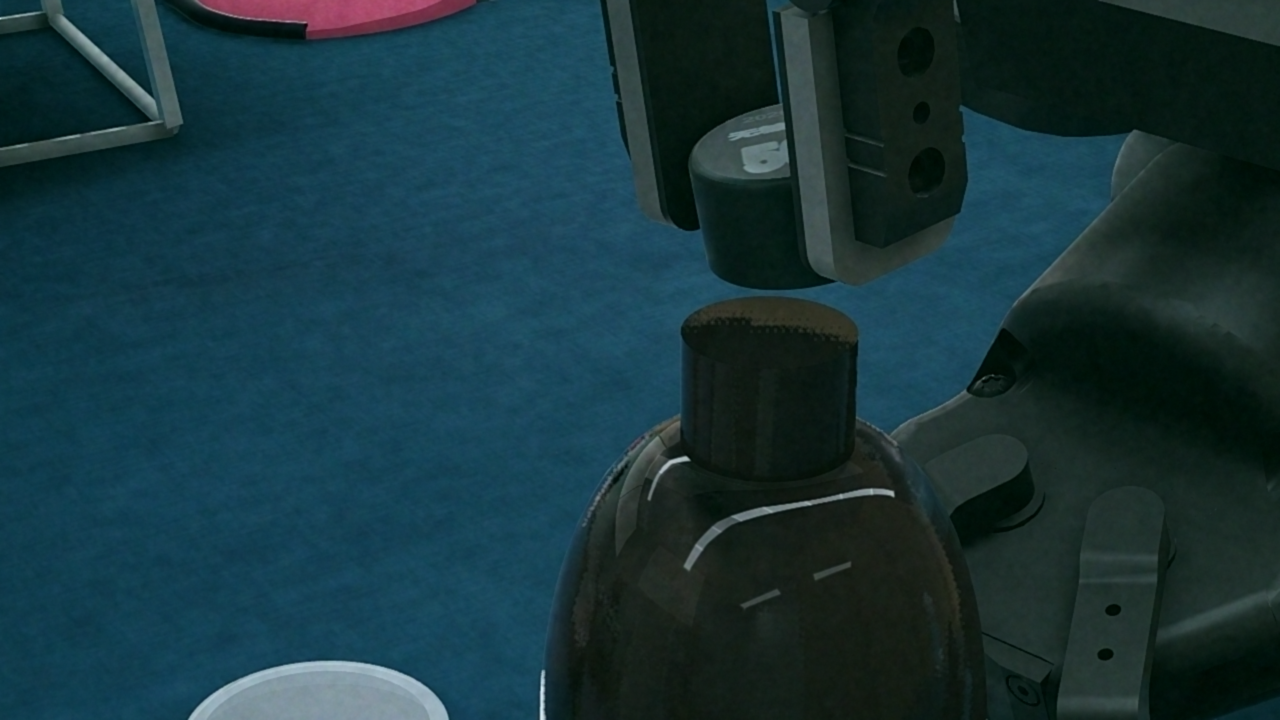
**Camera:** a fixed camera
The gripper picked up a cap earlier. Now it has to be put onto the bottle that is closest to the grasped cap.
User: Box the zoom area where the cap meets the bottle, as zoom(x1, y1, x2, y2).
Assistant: zoom(620, 60, 1040, 480)
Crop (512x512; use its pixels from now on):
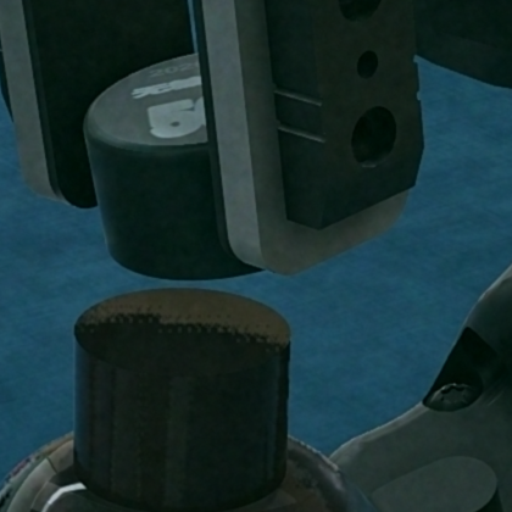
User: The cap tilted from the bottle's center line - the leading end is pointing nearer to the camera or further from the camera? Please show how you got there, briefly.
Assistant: If it were straight, the cap would be seen about 67° from end-on
It's seen about 65° from end-on
Its back end leans 67 - 65 = 2° nearer to the camera, so its leading end points further from the camera
Answer: further
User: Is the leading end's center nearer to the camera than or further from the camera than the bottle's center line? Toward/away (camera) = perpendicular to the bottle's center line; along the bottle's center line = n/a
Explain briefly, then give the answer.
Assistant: Leading end at (229,224), bottle at (182,330)
Gap along the axis ≈ 9.1 mm
Pushed straight on, it lands at (228,298)
Its miss has a component of 32.2 px further from the camera
Scale that way ≈ 3.68 px/mm
Offset = 32.2 / 3.68 = 8.8 mm
Answer: further
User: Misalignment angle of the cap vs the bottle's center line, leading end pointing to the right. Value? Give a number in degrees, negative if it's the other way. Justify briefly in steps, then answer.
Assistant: Leading end at (229,224)
10 mm back along its center line: (215,143)
If it were straight, that would be at (231,140)
The difference has a component of 15.8 px to the left
At about 9.06 px/mm, that's 15.8 / 9.06 = 1.7 mm
Its back end leans asin(1.7 / 10) = 10° that way, so its leading end points to the right
Answer: 10
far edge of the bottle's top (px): (183,285)
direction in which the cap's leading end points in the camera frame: [0.19, 0.88, 0.44]
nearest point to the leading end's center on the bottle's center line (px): (183,254)
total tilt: 10°
